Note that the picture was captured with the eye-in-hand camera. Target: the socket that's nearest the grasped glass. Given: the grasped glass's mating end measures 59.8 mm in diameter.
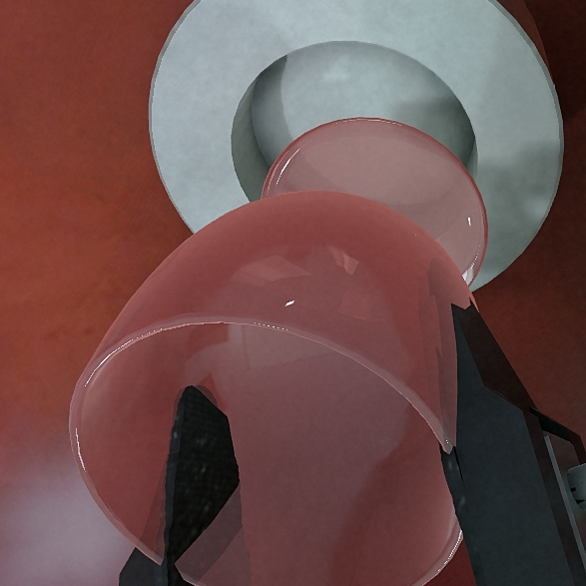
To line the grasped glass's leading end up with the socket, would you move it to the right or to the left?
left

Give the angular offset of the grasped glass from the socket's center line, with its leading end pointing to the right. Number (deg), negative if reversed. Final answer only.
6

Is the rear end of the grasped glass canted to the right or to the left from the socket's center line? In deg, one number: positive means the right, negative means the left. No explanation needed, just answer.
-6

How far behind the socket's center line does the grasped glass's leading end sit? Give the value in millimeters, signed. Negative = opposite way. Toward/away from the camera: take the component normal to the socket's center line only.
14

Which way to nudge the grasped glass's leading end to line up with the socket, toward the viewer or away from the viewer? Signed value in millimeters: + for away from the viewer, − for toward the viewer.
-14

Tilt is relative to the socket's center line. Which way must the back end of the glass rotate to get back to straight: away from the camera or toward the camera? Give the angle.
Away from the camera, 6°
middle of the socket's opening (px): [353, 162]
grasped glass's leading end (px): [373, 225]
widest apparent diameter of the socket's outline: 250 px
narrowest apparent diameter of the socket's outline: 216 px
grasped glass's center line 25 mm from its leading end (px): [353, 273]
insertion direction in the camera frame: [0.07, -0.58, 0.81]
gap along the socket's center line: 6 mm
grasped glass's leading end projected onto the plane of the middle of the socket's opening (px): [375, 213]
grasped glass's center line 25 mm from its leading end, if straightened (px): [362, 285]
